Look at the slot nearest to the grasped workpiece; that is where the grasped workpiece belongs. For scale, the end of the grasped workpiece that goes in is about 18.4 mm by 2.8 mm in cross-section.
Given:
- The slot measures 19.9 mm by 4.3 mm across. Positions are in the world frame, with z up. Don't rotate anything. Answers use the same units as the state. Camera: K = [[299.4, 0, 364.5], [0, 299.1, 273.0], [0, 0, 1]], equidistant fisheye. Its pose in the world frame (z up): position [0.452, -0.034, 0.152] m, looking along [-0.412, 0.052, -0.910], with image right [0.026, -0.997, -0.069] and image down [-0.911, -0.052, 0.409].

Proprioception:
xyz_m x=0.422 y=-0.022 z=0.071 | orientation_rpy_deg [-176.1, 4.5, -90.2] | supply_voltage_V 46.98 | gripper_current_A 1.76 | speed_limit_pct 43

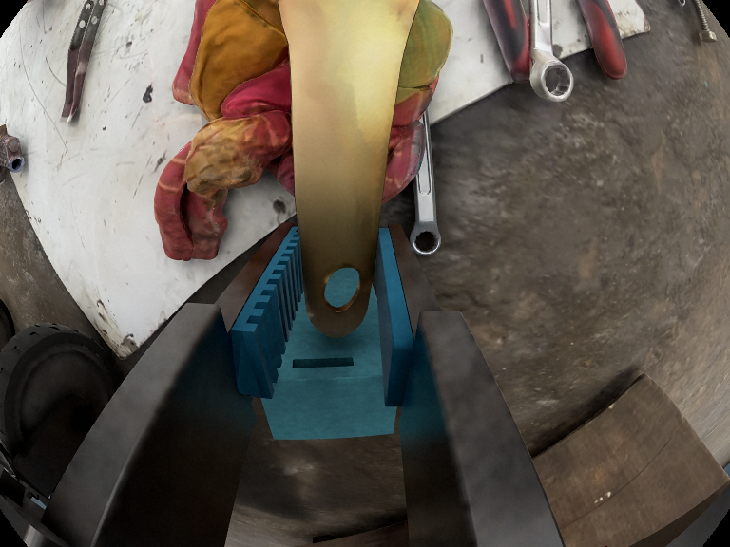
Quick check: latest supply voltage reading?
46.98 V
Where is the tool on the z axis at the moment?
0.071
